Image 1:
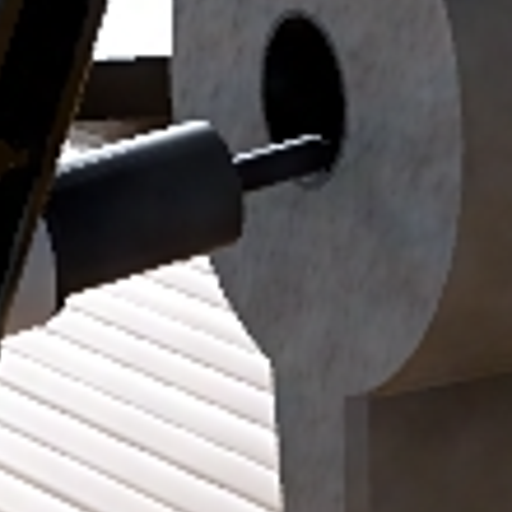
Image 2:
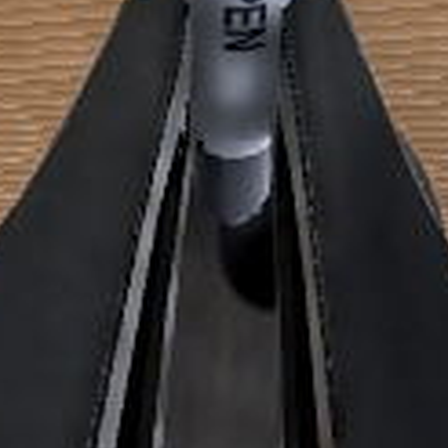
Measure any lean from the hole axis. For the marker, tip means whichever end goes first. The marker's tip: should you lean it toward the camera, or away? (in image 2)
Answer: away
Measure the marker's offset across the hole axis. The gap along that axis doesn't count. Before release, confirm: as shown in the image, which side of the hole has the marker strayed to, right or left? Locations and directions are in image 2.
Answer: Left
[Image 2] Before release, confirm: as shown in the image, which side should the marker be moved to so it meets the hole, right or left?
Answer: Right
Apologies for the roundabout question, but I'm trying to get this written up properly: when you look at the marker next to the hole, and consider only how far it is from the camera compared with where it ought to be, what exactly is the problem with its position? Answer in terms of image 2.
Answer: It's too far from the camera
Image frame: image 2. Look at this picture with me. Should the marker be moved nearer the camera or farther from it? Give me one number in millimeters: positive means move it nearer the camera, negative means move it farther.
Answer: +2.2 mm
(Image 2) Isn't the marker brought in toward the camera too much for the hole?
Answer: No
